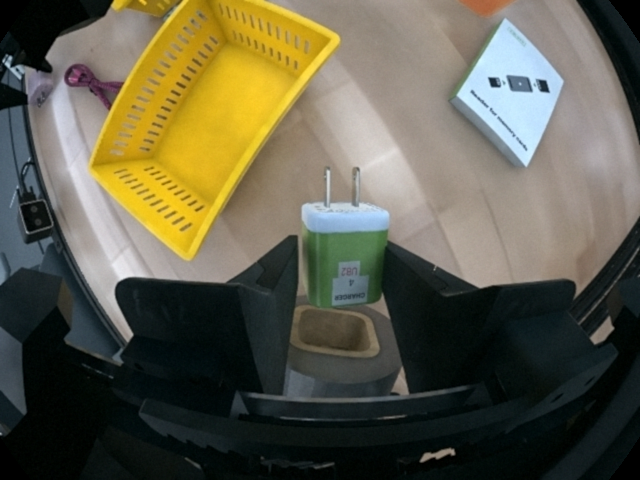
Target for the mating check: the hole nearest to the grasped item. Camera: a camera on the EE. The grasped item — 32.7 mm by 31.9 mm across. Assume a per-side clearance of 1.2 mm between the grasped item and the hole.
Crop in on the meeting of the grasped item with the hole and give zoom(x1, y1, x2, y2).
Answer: zoom(210, 160, 480, 430)
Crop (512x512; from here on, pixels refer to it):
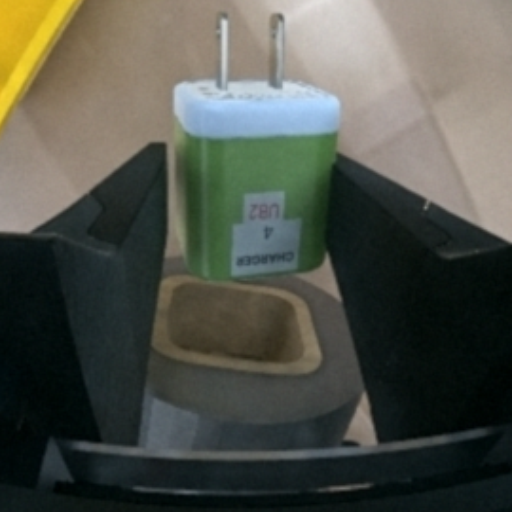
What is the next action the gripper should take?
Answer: Swing the grasped item's tail end 8.4 deg right and 4.5 deg farther from the camera, pivoting on its leading end. Twist it 12.8 deg clockwise, as seen from its tail end. Then push it straight in.
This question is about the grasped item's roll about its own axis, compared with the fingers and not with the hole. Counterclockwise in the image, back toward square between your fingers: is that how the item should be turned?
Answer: No
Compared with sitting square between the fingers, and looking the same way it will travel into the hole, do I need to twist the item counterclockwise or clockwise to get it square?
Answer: clockwise
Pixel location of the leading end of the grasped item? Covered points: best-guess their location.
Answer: [247, 249]
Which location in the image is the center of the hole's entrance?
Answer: [234, 319]
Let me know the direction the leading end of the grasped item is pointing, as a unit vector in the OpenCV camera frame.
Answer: [0.00, 0.96, 0.28]
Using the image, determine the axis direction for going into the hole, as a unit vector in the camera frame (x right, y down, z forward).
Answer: [-0.16, 0.96, 0.23]
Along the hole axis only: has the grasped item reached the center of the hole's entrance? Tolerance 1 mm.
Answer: No
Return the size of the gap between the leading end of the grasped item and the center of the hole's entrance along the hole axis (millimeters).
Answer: 20.6
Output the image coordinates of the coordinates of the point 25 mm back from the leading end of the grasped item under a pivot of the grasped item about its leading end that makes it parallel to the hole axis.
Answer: [267, 151]
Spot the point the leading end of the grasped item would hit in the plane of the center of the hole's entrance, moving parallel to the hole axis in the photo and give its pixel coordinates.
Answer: [232, 319]
